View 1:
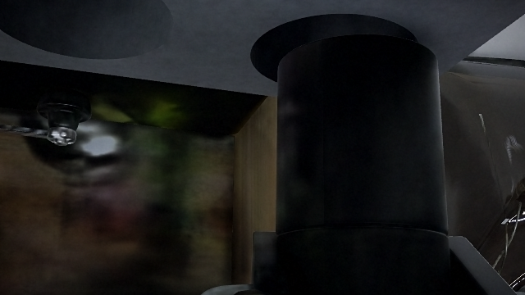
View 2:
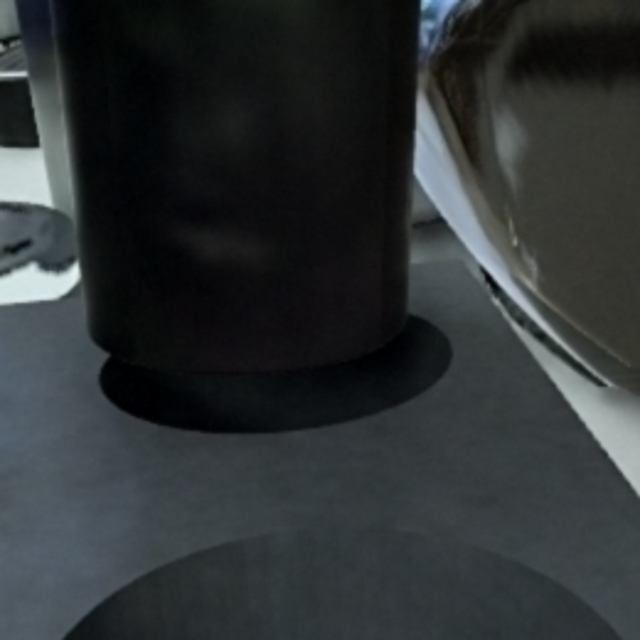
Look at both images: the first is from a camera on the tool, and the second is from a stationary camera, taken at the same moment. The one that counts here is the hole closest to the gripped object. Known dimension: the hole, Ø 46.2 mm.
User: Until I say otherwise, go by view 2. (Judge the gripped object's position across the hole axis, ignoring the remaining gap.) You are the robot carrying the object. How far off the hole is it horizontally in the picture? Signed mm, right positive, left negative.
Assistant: -3 mm
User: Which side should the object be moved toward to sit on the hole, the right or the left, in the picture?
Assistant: right
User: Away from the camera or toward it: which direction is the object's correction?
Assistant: Toward the camera.
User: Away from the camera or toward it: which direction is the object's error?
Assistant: Away from the camera.
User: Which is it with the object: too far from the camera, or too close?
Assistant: Too far from the camera, 5 mm.
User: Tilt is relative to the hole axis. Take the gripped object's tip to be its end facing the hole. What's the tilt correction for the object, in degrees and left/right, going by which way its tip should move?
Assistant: 3° right
